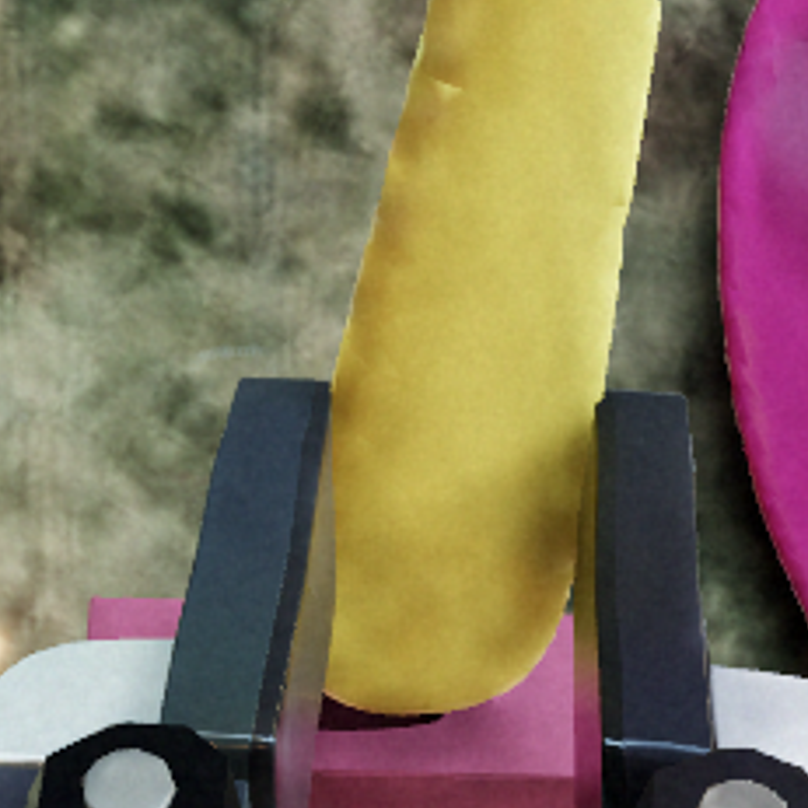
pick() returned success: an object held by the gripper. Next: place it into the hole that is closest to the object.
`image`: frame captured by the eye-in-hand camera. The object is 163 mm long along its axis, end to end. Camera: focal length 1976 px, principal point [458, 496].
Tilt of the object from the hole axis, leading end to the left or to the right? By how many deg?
Right, 2°
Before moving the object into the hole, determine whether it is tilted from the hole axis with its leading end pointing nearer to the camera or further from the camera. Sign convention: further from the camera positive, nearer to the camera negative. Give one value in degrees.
8
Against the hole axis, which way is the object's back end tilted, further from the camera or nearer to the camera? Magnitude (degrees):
Nearer, 8°
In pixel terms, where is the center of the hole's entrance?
[309, 703]
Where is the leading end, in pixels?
[410, 706]
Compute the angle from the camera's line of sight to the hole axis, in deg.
41°
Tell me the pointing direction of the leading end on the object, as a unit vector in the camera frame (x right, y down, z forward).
[-0.09, 0.63, 0.77]
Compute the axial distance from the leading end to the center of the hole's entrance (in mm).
2 mm
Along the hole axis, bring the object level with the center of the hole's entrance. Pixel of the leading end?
[408, 719]
